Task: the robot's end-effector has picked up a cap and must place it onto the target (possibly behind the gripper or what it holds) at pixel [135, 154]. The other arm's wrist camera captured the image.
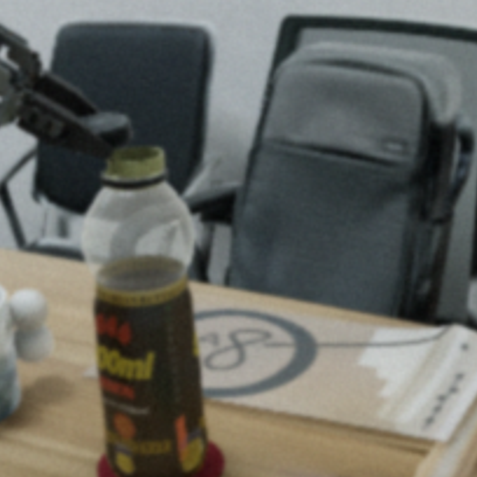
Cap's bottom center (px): [99, 142]
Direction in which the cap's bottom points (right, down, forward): [0.01, 0.82, 0.57]
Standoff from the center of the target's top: 8.9 mm
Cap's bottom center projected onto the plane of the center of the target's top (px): [100, 156]

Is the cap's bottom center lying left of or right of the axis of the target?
Left

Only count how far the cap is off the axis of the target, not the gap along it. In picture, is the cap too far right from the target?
No
